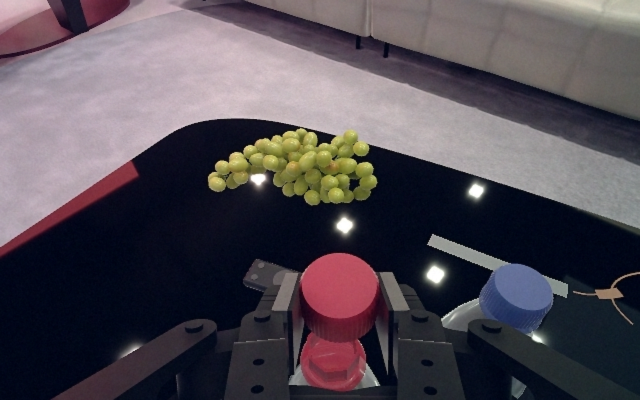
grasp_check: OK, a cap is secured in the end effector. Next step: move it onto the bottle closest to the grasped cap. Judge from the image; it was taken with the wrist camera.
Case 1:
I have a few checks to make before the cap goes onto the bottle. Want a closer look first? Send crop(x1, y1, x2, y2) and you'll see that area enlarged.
crop(260, 240, 410, 390)
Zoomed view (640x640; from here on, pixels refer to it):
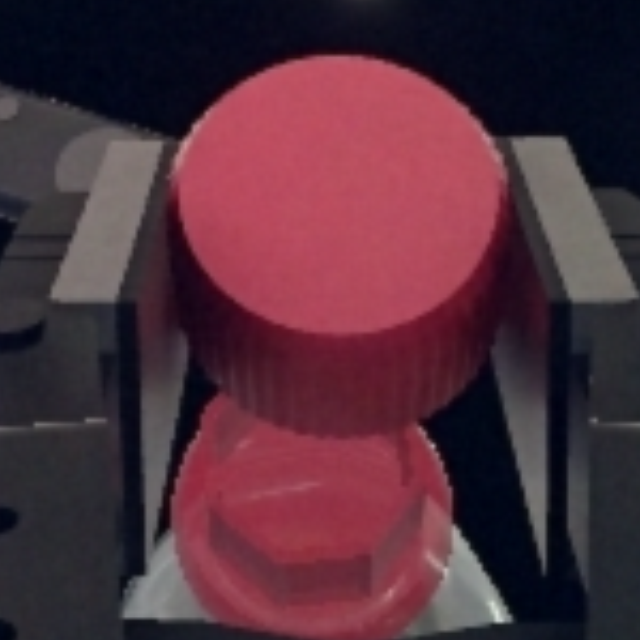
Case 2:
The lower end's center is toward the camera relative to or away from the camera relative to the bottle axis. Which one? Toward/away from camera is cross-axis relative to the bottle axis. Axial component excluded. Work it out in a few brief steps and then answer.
Lower end at [338, 278], bottle at [311, 448]
Gap along the axis ≈ 33.9 mm
Pushed straight on, it lands at [336, 437]
Its miss has a component of 10.7 px away from the camera
Scale that way ≈ 9.16 px/mm
Offset = 10.7 / 9.16 = 1.2 mm
Final answer: away
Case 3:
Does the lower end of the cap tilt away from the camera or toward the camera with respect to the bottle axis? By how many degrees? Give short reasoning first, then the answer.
Lower end at [338, 278]
10 mm back along its center line: [338, 222]
If it were straight, that would be at [339, 220]
The difference has a component of 1.4 px toward the camera
At about 10.06 px/mm, that's 1.4 / 10.06 = 0.1 mm
Its upper end leans asin(0.1 / 10) = 1° that way, so its lower end points away from the camera
Final answer: away, 1°
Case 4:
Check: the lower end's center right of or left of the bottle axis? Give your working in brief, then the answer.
Lower end at [338, 278], bottle at [311, 448]
Gap along the axis ≈ 33.9 mm
Pushed straight on, it lands at [336, 437]
Its miss has a component of 25.0 px right
Scale that way ≈ 9.38 px/mm
Offset = 25.0 / 9.38 = 2.7 mm
Final answer: right
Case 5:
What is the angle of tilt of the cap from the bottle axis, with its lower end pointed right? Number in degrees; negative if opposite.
1
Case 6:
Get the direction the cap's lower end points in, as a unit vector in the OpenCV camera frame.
[0.04, 0.69, 0.72]
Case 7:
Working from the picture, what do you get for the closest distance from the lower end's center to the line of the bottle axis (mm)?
2.9 mm
